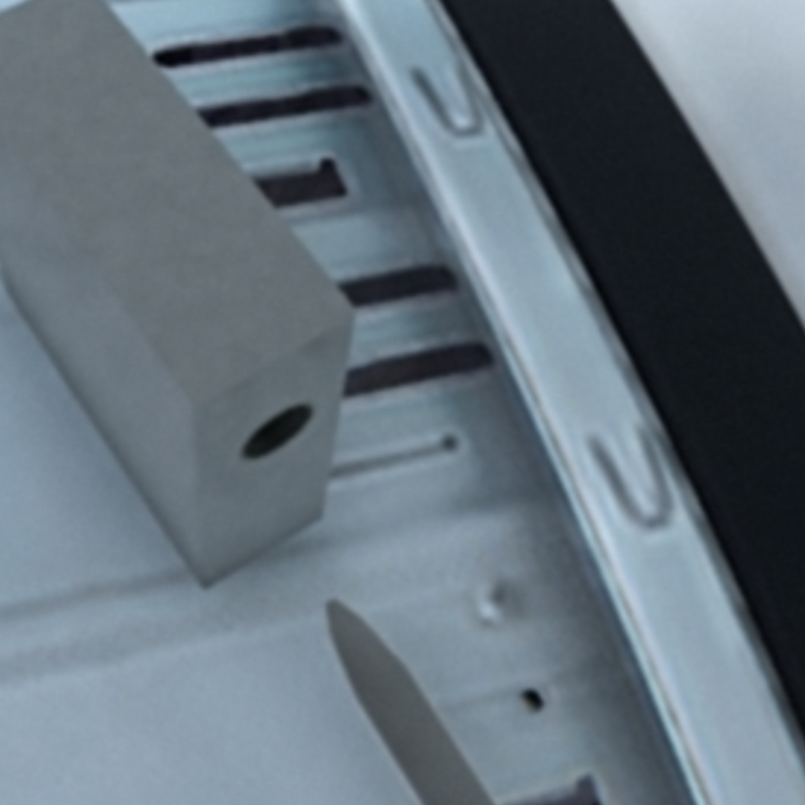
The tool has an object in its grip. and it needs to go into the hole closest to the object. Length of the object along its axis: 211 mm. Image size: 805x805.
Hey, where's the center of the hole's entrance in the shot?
[277, 432]

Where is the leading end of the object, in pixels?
[330, 603]

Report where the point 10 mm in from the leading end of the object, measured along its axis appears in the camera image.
[388, 694]

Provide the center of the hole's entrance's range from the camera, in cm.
12.2 cm

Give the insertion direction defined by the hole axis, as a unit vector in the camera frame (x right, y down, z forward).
[-0.52, -0.72, 0.45]

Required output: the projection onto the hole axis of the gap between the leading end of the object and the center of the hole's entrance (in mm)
14.4

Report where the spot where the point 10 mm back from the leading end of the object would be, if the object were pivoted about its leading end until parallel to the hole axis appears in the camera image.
[395, 694]

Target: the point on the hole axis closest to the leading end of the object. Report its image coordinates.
[371, 561]

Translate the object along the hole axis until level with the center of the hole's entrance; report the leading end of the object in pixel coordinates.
[241, 476]

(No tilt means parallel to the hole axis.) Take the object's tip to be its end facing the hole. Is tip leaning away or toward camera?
away

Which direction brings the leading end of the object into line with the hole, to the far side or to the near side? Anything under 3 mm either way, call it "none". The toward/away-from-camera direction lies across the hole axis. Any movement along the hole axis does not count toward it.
Near side

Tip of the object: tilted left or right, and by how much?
Right by 3°

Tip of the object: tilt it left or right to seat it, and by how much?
Left by 3°
